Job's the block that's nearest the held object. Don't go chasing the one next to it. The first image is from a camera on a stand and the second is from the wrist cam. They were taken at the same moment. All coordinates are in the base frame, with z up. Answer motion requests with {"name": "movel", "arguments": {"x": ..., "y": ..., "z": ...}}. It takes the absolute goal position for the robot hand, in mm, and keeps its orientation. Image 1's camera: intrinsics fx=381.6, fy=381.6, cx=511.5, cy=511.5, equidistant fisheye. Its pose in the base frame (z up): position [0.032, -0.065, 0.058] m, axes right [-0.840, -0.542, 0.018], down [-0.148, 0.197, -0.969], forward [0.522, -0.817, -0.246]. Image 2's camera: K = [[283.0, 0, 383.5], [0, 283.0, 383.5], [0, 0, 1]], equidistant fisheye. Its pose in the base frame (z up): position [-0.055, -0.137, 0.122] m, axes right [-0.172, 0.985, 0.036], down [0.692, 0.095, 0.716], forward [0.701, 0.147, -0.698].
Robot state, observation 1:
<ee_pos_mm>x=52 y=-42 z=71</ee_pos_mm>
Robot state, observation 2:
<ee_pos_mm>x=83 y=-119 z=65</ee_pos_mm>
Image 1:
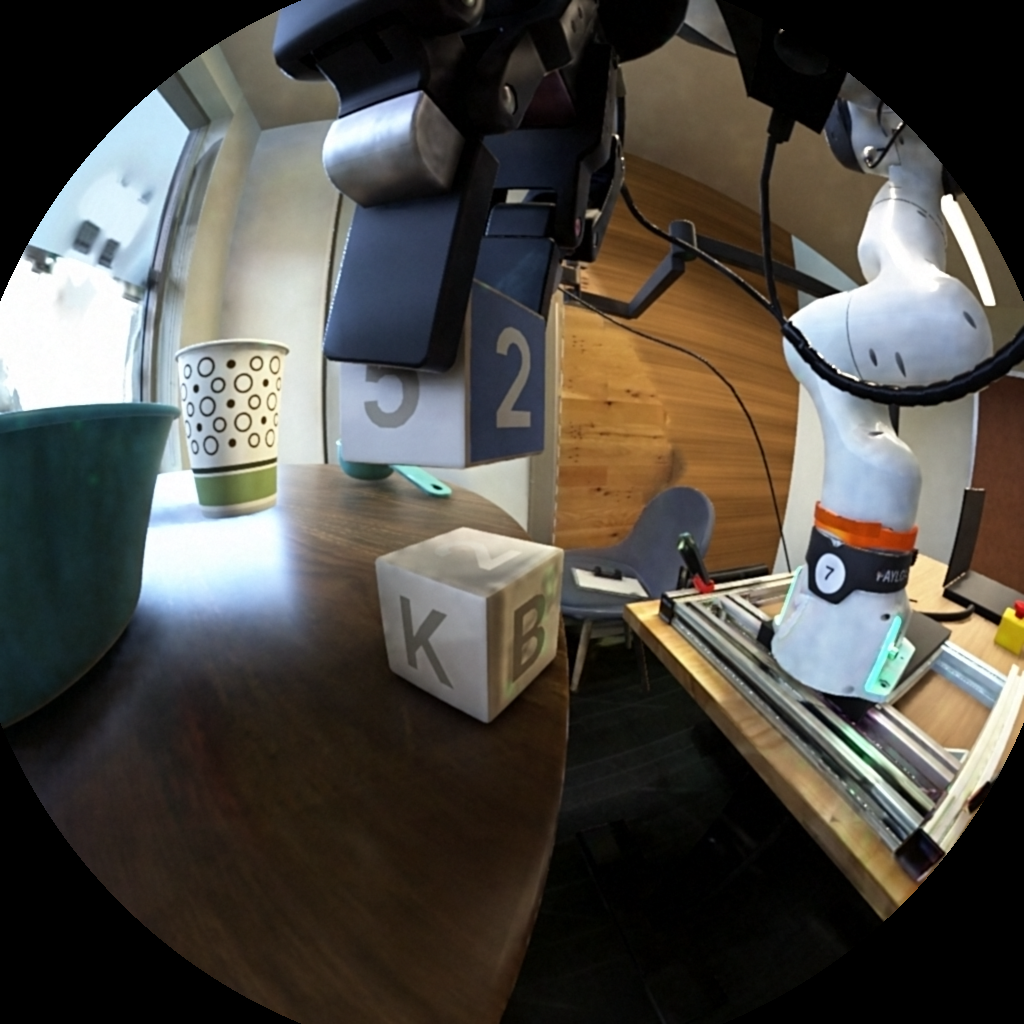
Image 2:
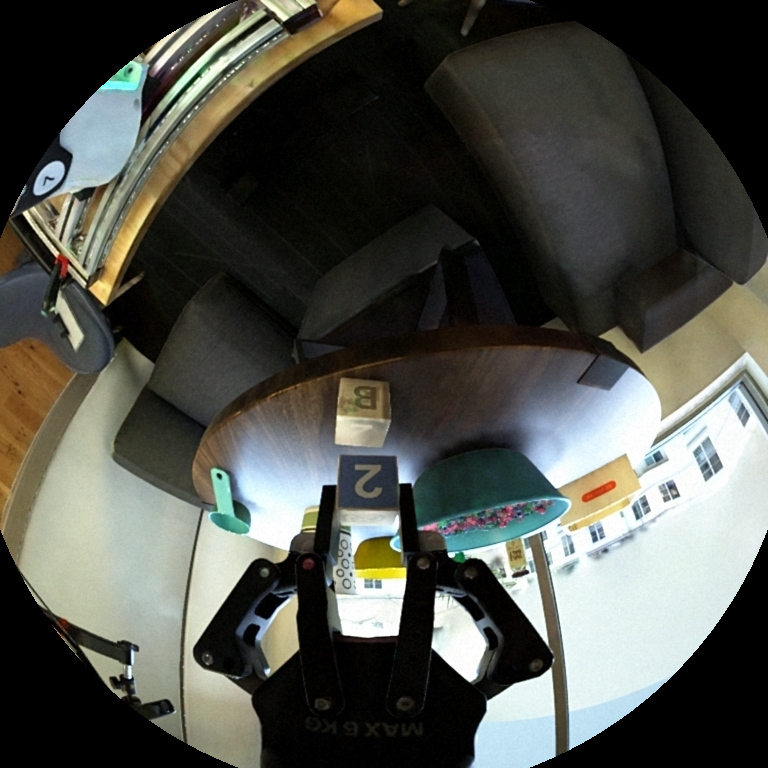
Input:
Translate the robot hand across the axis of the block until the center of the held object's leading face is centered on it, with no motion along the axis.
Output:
{"name": "movel", "arguments": {"x": 80, "y": -123, "z": 65}}
